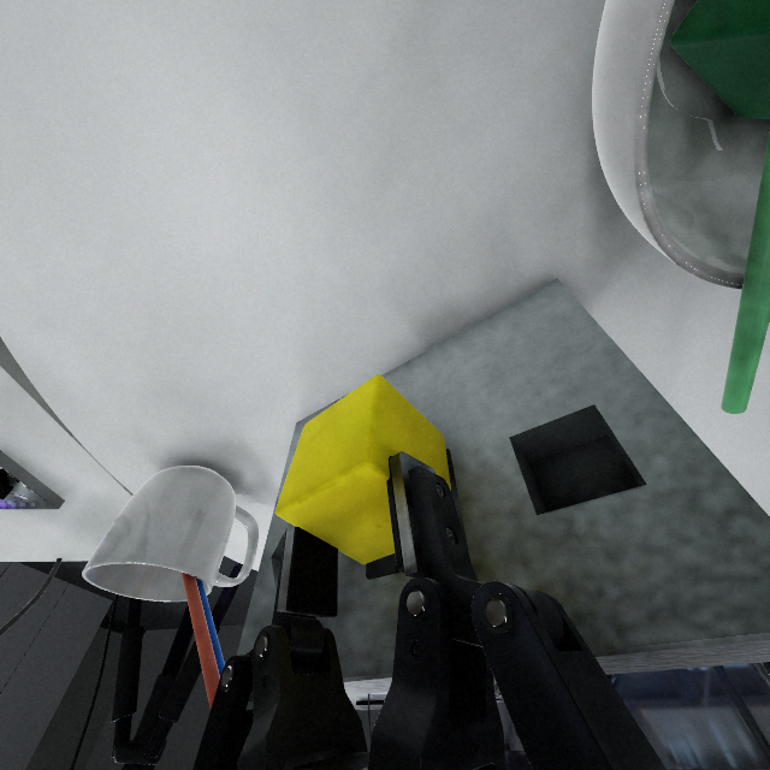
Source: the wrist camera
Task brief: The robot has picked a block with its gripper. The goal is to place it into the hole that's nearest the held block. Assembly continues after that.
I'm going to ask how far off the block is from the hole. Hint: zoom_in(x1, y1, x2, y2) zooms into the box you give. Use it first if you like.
zoom_in(250, 400, 540, 690)
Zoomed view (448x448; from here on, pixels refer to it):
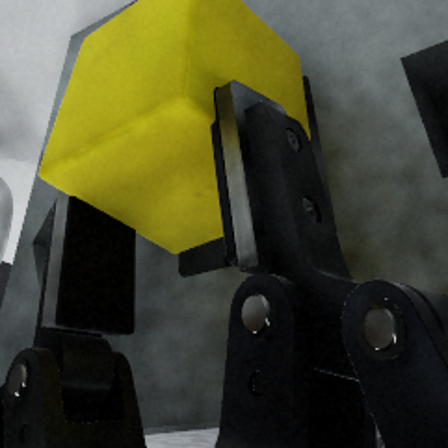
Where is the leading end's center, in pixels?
(241, 150)
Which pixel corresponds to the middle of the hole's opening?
(246, 170)
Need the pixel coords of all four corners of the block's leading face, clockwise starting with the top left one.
(187, 115), (301, 55), (322, 203), (174, 258)
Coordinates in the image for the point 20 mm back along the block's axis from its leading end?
(197, 117)
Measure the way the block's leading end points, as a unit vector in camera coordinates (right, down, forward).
[0.66, 0.62, 0.43]
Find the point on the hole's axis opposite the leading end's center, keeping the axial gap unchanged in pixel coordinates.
(234, 162)
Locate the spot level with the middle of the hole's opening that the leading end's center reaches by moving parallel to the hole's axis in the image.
(253, 159)
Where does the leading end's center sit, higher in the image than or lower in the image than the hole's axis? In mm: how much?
4 mm higher
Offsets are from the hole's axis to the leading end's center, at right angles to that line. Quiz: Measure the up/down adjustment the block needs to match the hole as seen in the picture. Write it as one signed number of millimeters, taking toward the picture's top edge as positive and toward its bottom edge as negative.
-4 mm
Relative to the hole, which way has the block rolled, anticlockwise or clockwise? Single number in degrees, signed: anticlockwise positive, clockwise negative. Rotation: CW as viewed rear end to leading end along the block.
1
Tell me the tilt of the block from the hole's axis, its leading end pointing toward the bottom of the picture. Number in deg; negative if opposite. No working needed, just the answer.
1
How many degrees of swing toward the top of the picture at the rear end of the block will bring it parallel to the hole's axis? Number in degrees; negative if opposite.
-1
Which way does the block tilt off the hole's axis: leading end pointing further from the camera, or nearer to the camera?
Nearer
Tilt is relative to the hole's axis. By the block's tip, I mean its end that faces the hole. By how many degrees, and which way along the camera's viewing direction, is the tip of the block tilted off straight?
8° toward the camera
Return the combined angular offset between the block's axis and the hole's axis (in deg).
8
